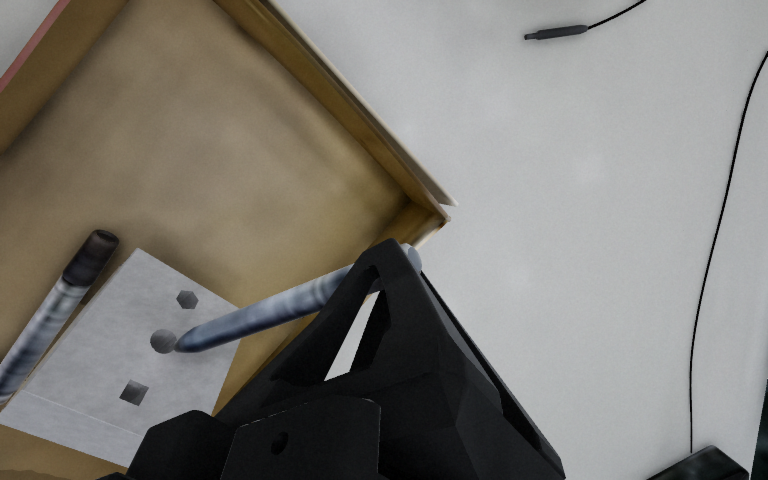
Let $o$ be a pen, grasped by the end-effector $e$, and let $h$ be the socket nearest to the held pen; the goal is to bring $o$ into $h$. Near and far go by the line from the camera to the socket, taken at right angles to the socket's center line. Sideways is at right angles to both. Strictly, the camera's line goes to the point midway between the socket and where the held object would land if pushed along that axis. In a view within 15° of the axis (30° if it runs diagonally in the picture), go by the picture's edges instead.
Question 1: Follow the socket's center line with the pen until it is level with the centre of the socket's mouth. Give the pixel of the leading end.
(171, 352)

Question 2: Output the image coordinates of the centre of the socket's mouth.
(163, 341)

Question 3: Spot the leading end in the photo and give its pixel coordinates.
(179, 346)

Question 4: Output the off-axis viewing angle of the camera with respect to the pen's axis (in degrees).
31.3

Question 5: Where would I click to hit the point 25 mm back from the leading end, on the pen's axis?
(207, 336)

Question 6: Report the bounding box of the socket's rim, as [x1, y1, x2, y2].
[150, 329, 177, 353]

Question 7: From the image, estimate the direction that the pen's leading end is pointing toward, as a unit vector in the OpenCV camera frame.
[-0.81, 0.34, 0.48]

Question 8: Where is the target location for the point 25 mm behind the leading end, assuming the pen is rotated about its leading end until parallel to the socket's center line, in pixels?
(203, 327)

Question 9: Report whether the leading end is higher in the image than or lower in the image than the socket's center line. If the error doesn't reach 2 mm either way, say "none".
Lower

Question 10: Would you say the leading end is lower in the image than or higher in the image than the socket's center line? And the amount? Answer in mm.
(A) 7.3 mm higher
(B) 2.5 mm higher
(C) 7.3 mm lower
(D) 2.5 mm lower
C

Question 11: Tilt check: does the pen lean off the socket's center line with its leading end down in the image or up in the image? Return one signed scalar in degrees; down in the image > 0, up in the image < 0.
-10.4

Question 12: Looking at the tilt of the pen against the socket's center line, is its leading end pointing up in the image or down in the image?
Up
